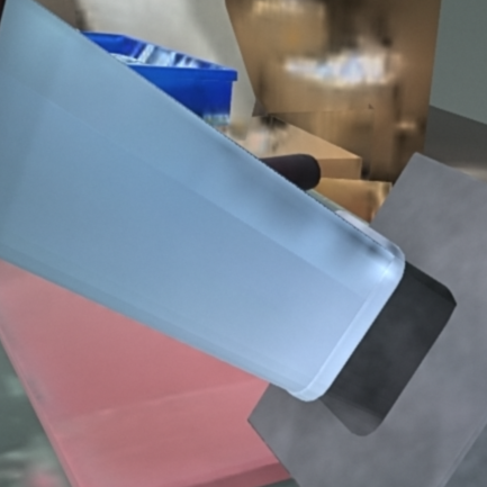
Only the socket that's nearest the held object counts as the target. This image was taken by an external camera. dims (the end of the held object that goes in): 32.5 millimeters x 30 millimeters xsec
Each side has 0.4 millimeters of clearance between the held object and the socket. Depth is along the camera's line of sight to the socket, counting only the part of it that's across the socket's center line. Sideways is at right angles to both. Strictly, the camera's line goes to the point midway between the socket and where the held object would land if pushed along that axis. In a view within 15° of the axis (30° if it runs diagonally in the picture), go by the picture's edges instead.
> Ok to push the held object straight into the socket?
Not yet. Tilt the held object's tail end 4° toward the viewer, pivoting on its leading end. Move the held object 1.7 mm toward the bottom of the picture and 1.5 mm toward the viewer. Then push it straight in.

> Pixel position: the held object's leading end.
(331, 306)

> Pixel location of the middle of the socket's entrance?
(372, 339)

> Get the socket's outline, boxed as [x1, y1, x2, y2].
[296, 243, 463, 447]

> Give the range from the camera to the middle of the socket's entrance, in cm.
14.5 cm

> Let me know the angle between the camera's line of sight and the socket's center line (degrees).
51

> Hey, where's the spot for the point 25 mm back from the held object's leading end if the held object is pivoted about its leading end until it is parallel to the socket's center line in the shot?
(220, 244)

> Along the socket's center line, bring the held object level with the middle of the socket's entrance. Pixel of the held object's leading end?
(372, 329)
